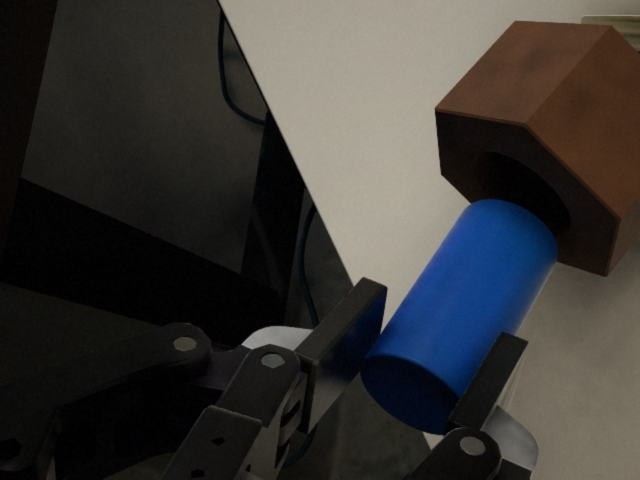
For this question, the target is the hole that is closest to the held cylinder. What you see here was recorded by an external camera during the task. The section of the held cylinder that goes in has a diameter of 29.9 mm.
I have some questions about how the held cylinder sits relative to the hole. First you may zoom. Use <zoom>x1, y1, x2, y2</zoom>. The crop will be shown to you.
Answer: <zoom>260, 50, 640, 430</zoom>
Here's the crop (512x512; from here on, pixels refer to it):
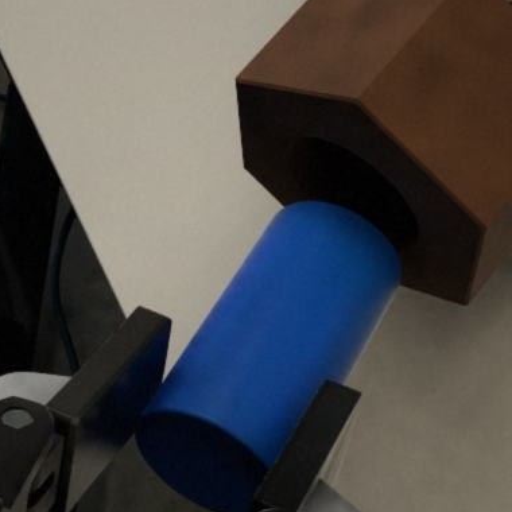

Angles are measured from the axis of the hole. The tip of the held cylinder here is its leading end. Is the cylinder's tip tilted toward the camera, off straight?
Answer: No.

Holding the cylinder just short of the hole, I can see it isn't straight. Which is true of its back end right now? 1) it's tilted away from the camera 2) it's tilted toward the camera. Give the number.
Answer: 2

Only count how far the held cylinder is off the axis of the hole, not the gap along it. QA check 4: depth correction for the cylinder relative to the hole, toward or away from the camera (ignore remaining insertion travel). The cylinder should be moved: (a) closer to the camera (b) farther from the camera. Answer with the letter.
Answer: a

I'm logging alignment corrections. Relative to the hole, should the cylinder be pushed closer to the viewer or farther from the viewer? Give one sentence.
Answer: It should be pushed closer to the viewer.

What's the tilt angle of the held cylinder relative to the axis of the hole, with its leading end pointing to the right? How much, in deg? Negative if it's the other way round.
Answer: -7
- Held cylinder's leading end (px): (333, 254)
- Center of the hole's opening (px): (350, 195)
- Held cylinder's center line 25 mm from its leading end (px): (284, 337)
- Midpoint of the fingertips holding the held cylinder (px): (238, 388)
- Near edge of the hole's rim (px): (373, 166)
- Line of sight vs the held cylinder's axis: 49°
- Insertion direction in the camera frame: [0.65, -0.71, 0.25]
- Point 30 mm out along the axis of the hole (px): (260, 300)
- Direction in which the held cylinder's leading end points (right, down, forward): [0.51, -0.66, 0.56]
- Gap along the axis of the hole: 8.9 mm
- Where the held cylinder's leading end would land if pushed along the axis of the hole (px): (359, 224)
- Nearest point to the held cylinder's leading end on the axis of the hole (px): (324, 225)
